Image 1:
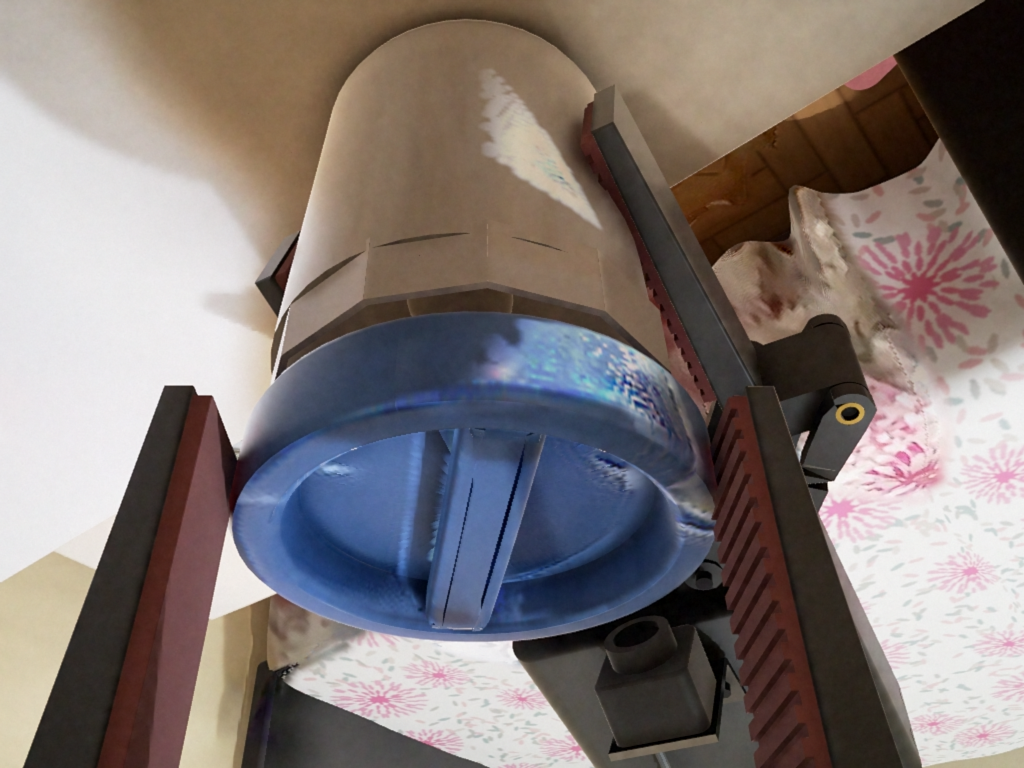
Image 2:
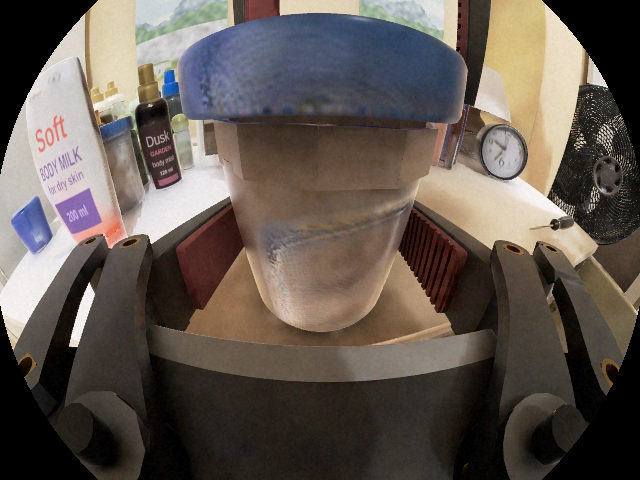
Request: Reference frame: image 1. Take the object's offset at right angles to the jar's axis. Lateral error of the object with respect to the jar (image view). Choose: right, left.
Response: Right
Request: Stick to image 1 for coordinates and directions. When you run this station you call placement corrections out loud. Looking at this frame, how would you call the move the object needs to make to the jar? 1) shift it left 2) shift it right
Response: 1
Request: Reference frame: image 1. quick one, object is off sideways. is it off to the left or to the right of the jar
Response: to the right
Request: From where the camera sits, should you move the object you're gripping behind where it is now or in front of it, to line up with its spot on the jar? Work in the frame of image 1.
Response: In front
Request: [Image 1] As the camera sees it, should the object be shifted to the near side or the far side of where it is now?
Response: the near side
